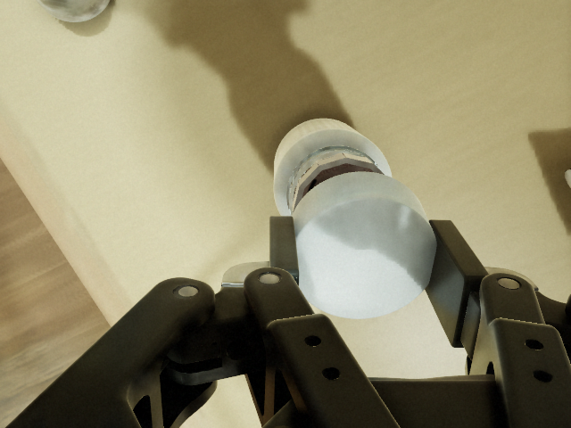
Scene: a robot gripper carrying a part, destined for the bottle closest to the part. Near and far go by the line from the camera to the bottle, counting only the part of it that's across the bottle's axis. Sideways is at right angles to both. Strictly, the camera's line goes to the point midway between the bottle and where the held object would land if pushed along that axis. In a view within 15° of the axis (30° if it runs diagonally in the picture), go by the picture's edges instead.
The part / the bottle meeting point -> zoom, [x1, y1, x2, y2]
[240, 110, 460, 330]
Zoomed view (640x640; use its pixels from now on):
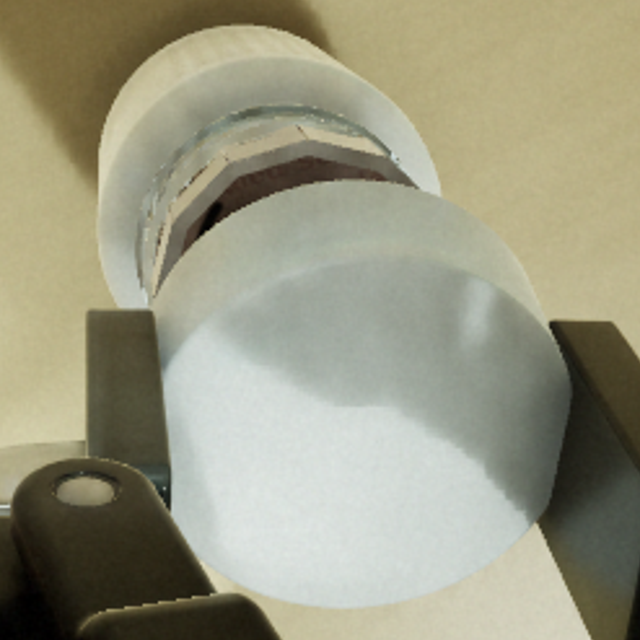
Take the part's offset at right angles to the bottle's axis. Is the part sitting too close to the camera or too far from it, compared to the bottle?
Too far
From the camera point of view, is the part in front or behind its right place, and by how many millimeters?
Behind, 2.0 mm
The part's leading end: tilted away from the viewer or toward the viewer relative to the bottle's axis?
Toward
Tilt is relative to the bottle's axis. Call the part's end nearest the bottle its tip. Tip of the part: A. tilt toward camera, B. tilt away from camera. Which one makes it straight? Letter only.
B
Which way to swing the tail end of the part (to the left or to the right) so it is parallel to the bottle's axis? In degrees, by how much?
Right, 8°
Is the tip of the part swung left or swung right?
It's swung right.
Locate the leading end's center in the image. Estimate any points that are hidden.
(339, 358)
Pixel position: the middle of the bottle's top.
(309, 293)
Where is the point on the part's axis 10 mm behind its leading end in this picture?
(351, 409)
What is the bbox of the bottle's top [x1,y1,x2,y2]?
[155, 139, 463, 438]
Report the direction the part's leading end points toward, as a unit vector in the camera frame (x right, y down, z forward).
[-0.01, -0.50, 0.86]
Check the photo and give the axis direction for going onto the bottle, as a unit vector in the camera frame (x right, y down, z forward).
[-0.02, -0.25, 0.97]
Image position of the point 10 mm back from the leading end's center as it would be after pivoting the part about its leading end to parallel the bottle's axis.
(354, 386)
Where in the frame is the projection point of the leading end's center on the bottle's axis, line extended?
(335, 341)
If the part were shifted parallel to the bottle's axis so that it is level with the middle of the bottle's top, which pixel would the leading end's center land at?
(313, 308)
